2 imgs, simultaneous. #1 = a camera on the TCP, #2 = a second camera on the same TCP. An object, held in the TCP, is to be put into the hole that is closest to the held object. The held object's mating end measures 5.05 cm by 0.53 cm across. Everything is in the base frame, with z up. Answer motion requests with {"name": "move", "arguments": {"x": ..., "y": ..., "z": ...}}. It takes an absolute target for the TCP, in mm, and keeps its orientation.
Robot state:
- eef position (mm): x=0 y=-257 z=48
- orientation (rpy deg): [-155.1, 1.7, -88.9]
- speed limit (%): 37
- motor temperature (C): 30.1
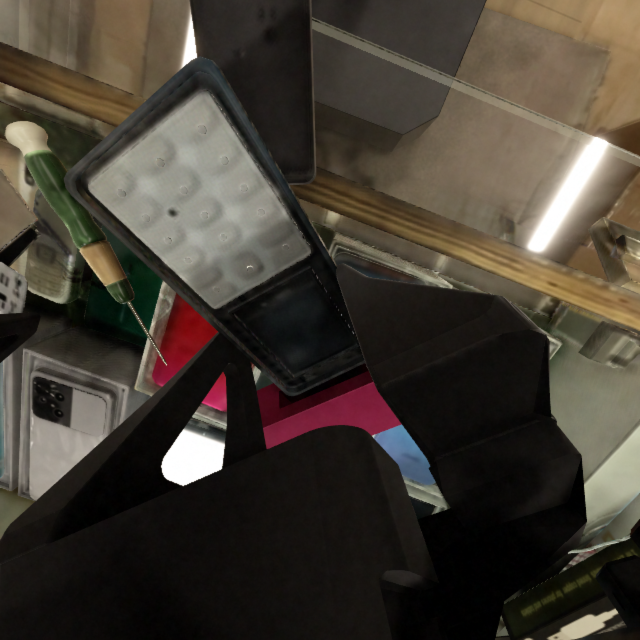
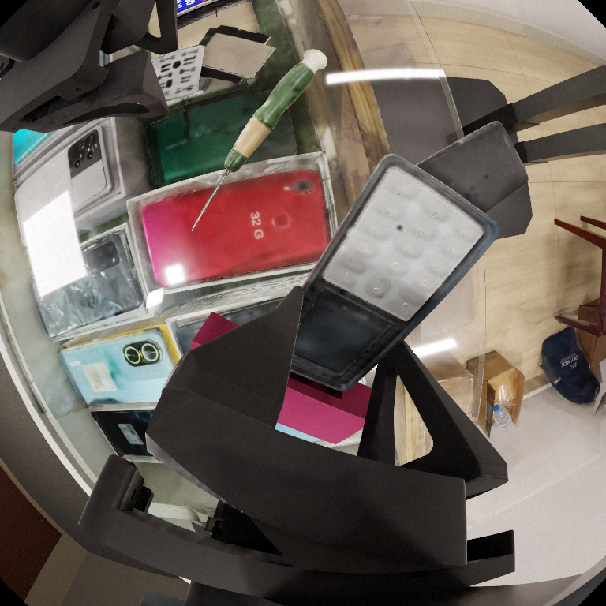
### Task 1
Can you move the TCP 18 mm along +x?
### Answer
{"name": "move", "arguments": {"x": 18, "y": -257, "z": 48}}
